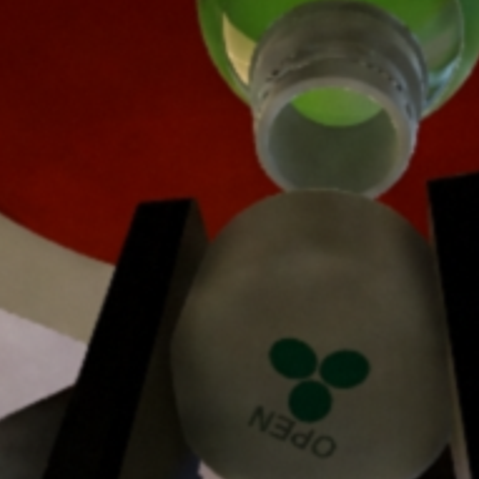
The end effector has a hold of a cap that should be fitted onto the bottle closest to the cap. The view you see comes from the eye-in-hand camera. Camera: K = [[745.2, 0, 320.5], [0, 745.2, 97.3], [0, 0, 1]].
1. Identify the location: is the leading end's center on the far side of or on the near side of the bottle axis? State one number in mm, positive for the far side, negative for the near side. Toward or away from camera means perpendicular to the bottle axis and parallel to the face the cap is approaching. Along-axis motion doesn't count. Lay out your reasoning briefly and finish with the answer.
Leading end at (321, 299), bottle at (333, 145)
Gap along the axis ≈ 32.9 mm
Pushed straight on, it lands at (332, 146)
Its miss has a component of 1.4 px to the far side
Scale that way ≈ 5.25 px/mm
Offset = 1.4 / 5.25 = 0.3 mm
=> 0.3

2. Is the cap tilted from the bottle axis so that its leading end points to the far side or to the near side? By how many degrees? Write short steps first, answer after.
Leading end at (321, 299)
10 mm back along its center line: (316, 349)
If it were straight, that would be at (315, 367)
The difference has a component of 15.7 px to the near side
At about 6.35 px/mm, that's 15.7 / 6.35 = 2.5 mm
Its tail end leans asin(2.5 / 10) = 14° that way, so its leading end points to the far side
=> Far side, 14 degrees

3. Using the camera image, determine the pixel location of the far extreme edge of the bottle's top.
(328, 207)

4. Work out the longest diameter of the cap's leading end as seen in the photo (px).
250 px

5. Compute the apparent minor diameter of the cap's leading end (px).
220 px

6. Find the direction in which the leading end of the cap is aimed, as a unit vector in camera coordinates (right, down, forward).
[0.05, -0.27, 0.96]

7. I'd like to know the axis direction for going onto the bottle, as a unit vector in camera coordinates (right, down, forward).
[0.06, -0.50, 0.86]

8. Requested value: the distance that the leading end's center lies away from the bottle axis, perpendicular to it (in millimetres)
0.3 mm
